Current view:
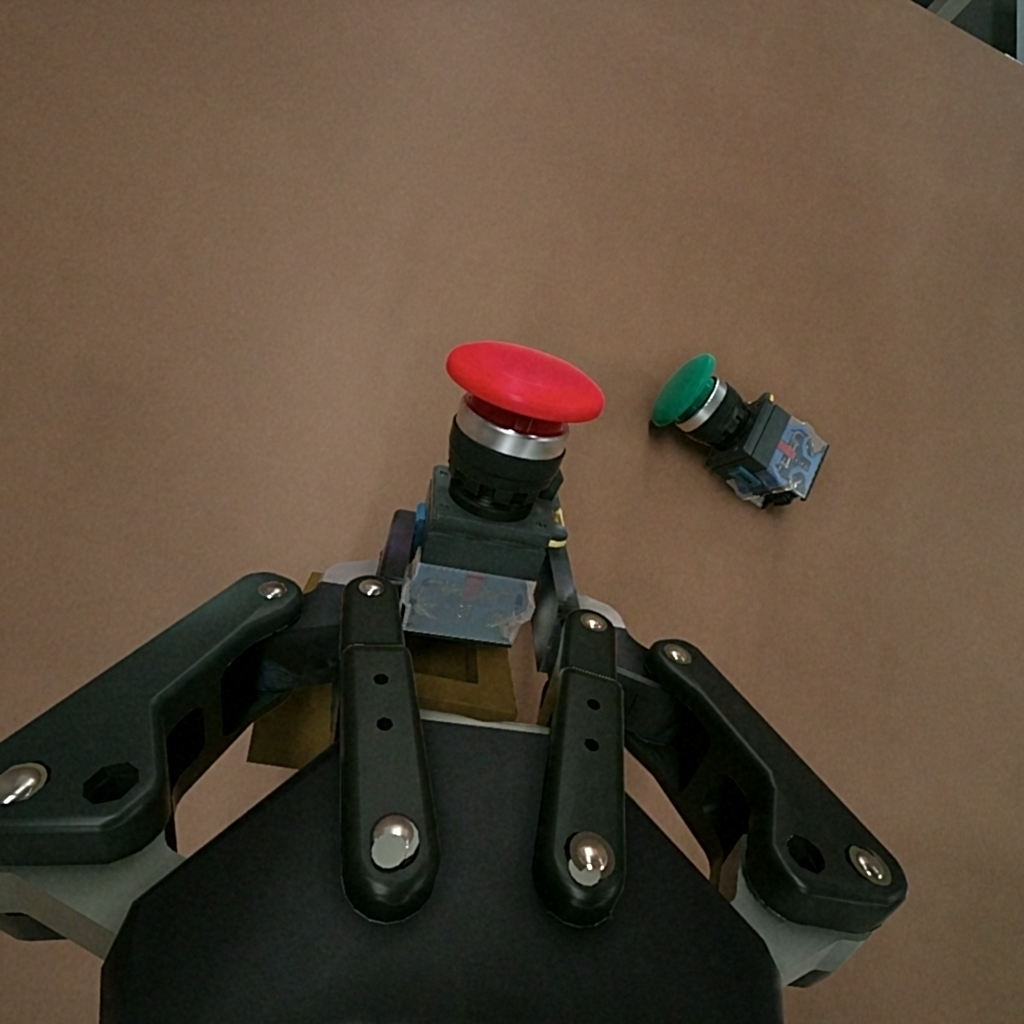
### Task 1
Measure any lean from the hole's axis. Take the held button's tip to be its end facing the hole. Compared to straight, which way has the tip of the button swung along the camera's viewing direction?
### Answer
Away from the camera
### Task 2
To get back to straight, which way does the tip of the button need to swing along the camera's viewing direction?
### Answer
Toward the camera
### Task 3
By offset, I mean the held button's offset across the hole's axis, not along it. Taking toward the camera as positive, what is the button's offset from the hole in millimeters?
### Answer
-9 mm
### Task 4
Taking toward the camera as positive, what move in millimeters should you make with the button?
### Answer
9 mm
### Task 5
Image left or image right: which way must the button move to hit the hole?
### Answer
Image left
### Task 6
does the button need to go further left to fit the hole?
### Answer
yes
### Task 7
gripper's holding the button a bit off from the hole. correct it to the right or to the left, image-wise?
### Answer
to the left
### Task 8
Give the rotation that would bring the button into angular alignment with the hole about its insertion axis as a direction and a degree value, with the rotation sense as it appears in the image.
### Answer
clockwise 3 deg
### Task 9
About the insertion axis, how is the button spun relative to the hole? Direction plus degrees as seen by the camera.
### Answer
CCW 3°
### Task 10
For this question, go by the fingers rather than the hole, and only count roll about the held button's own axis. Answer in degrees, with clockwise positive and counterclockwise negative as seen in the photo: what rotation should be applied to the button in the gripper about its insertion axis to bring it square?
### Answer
+4°
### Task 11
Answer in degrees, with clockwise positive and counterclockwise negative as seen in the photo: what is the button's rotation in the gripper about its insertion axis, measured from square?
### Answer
-4°
